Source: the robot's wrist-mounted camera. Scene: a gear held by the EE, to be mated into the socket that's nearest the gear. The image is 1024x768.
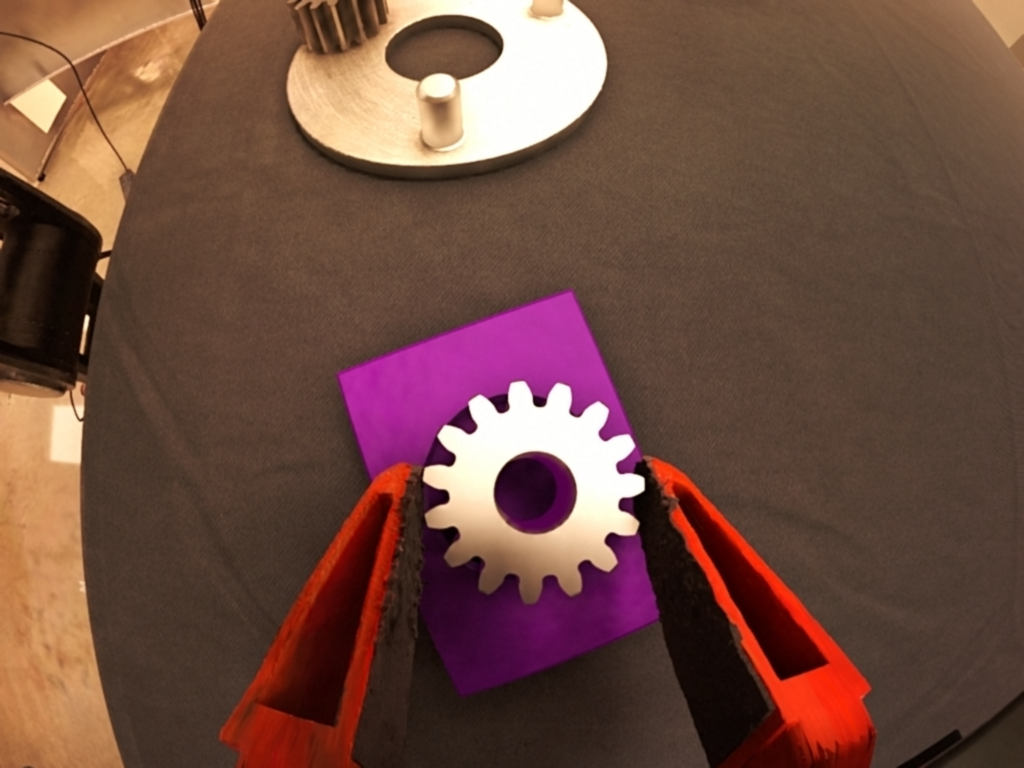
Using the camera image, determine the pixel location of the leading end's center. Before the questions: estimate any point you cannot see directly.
(525, 489)

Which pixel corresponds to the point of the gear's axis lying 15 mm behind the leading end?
(530, 490)

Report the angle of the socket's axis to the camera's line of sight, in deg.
3

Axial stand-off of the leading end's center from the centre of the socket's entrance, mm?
Unclear from nearly end-on: probably 0 to 9 mm. A side view would settle it.

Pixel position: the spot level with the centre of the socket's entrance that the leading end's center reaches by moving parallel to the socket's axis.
(524, 488)

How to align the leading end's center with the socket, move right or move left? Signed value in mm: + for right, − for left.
-2.1

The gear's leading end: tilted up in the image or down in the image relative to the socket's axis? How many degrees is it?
0 degrees

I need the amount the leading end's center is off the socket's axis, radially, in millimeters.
2.2
